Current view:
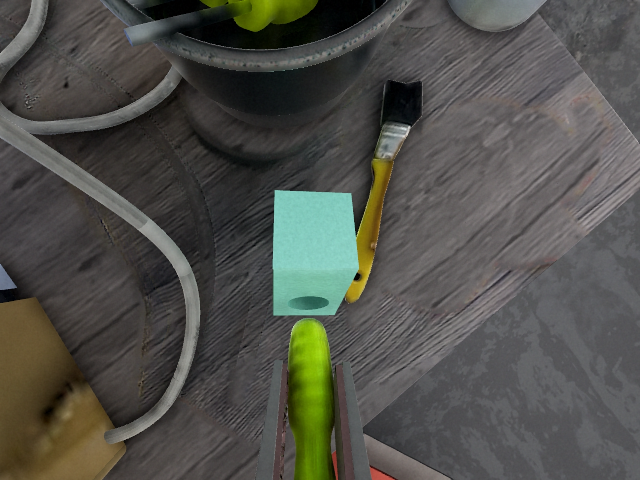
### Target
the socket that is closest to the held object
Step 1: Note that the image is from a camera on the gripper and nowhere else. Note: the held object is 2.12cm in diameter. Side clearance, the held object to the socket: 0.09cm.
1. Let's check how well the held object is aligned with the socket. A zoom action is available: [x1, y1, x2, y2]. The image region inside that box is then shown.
[180, 260, 400, 480]
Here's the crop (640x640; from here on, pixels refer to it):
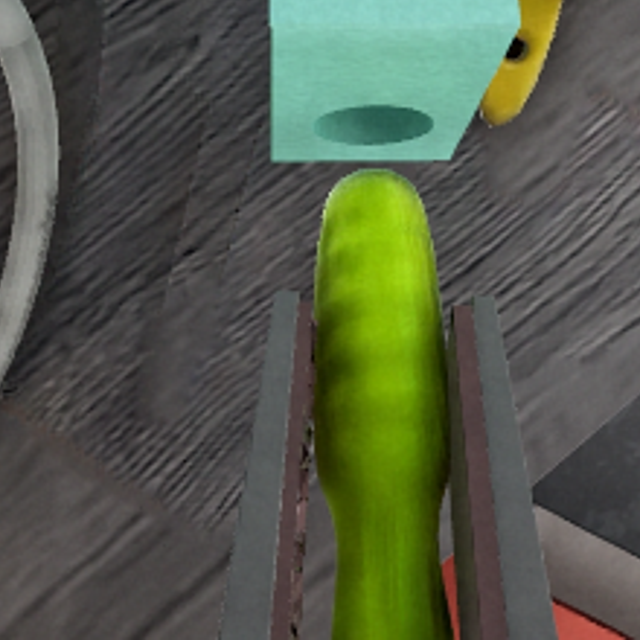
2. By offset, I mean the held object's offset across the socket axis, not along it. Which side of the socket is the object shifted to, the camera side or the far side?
The camera side, 3.0 mm.
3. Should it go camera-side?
No.
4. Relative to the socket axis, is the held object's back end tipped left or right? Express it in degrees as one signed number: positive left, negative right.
-1
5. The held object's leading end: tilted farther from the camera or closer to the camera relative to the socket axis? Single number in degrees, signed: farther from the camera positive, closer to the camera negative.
15
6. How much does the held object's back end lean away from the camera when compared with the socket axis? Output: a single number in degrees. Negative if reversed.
-15
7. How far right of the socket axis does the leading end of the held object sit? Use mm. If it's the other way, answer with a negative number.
-0.4
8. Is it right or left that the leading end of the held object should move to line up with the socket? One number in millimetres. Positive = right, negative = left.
0.4
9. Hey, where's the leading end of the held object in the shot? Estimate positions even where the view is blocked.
(372, 181)
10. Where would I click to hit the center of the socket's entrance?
(373, 126)
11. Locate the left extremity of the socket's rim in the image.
(311, 128)
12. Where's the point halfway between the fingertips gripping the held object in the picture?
(382, 344)
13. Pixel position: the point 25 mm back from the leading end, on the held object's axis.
(378, 318)
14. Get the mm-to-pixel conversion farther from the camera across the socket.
1.7
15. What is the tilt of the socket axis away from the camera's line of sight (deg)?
72
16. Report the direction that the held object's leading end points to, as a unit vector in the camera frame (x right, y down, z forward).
[-0.06, -0.72, 0.69]
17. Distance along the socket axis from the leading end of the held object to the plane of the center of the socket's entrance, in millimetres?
11.2 mm
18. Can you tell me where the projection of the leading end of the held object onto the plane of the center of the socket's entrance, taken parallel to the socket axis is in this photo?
(370, 121)
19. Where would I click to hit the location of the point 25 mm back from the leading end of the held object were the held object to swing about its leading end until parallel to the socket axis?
(375, 329)
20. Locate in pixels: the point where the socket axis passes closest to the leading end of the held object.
(374, 186)
